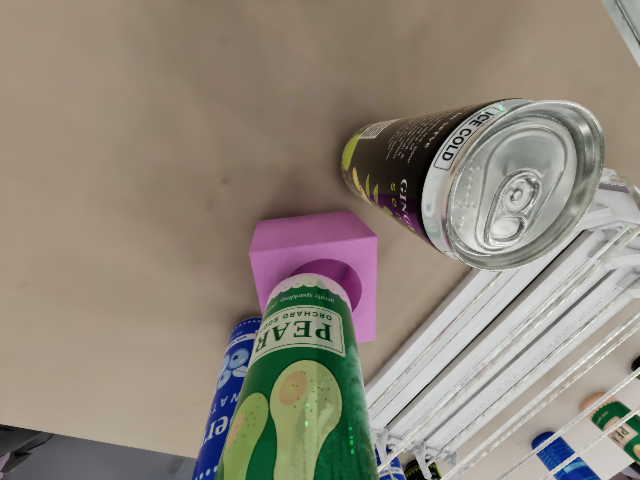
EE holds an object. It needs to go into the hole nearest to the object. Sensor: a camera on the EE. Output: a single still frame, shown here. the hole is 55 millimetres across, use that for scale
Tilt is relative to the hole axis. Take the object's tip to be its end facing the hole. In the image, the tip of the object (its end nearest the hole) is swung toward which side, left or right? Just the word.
right
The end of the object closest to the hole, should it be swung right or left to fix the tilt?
It should be swung left.
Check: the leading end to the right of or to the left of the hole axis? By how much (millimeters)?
10 mm left
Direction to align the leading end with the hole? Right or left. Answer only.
Right
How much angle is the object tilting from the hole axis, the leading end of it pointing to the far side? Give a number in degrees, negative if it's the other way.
-2
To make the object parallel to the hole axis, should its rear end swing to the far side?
No
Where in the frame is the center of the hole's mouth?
x=322, y=294
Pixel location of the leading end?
x=309, y=302
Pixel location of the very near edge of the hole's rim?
x=315, y=259
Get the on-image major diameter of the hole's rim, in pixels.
81
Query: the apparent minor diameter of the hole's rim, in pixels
67
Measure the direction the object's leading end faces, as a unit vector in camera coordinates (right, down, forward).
[0.00, -0.43, 0.90]
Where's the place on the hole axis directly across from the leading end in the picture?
x=324, y=300
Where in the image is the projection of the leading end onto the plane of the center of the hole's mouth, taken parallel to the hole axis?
x=308, y=296
